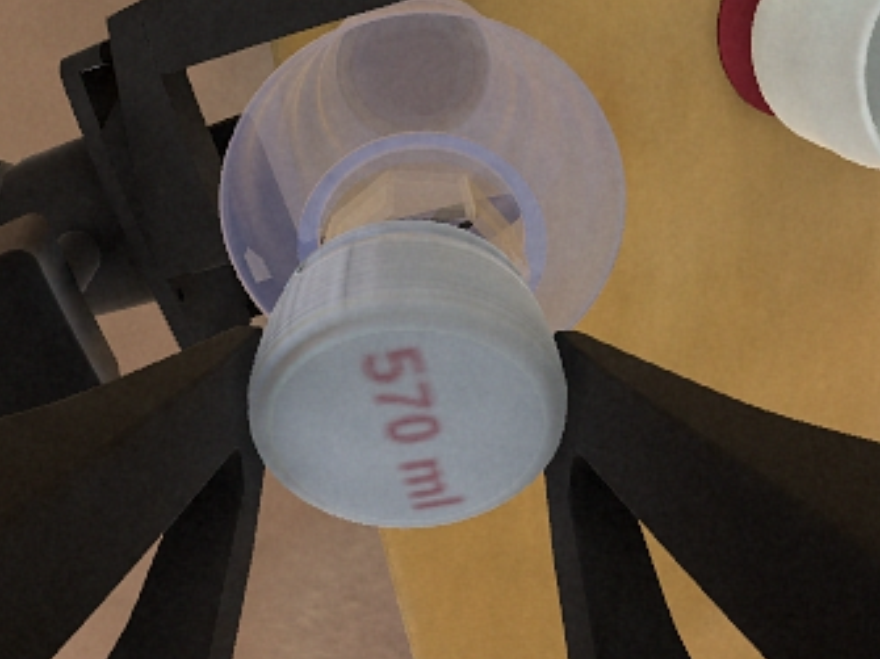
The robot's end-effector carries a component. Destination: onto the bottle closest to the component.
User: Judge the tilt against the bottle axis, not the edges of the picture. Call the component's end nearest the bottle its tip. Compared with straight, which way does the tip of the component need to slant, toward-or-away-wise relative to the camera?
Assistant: Away from the camera
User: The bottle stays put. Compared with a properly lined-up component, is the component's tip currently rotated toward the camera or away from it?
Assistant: The tip is rotated 5.2° toward the camera.
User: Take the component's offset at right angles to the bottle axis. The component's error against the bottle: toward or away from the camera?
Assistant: Away
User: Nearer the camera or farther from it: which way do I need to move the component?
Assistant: Nearer the camera.
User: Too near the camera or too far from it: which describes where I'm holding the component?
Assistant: Too far from it.
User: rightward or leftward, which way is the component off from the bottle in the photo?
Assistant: leftward
